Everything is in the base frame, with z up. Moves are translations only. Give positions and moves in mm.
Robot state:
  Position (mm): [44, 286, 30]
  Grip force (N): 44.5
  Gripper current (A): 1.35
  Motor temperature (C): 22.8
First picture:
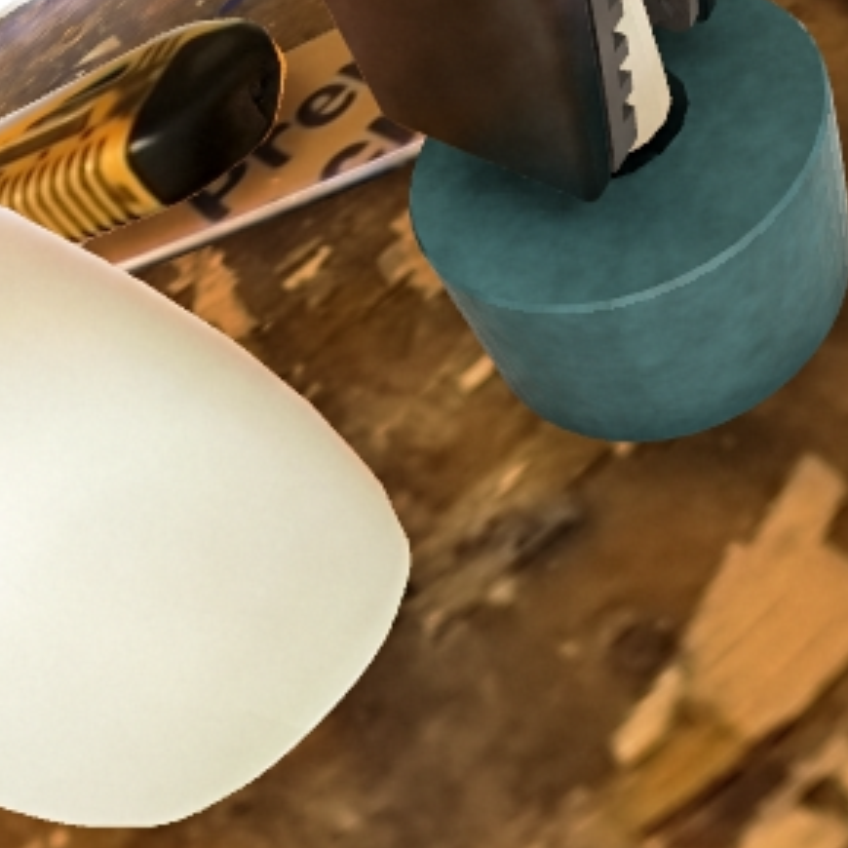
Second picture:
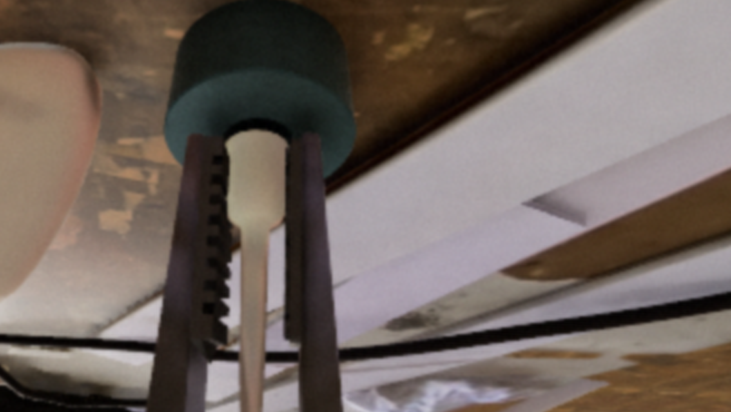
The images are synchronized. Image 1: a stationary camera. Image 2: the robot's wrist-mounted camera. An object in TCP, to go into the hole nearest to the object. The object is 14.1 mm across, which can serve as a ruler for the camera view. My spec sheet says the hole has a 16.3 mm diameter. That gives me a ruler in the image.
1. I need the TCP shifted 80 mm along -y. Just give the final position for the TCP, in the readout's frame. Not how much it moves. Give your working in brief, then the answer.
Now at [44, 286, 30]
Move by [0, -80, 0]
x: 44 + 0 = 44
y: 286 - 80 = 206
z: 30 + 0 = 30
So: [44, 206, 30]

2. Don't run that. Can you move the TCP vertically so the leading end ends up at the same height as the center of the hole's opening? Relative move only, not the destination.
[0, 0, -2]
